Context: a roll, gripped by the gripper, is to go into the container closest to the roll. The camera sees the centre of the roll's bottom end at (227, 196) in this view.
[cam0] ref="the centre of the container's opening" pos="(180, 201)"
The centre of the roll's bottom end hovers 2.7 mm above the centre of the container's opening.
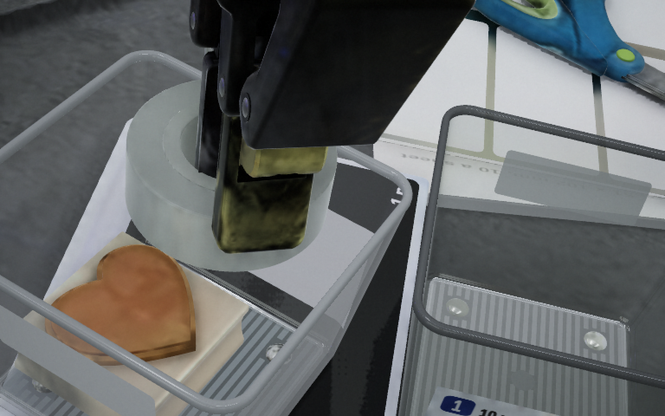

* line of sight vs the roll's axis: 45°
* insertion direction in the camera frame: [-0.16, 0.70, 0.70]
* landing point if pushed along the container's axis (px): (226, 203)
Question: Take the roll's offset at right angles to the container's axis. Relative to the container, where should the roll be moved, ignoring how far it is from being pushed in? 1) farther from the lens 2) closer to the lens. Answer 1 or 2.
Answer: 2
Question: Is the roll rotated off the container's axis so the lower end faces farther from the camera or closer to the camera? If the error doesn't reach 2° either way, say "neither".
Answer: neither
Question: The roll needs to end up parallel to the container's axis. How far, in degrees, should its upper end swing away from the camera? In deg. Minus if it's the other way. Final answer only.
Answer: 0
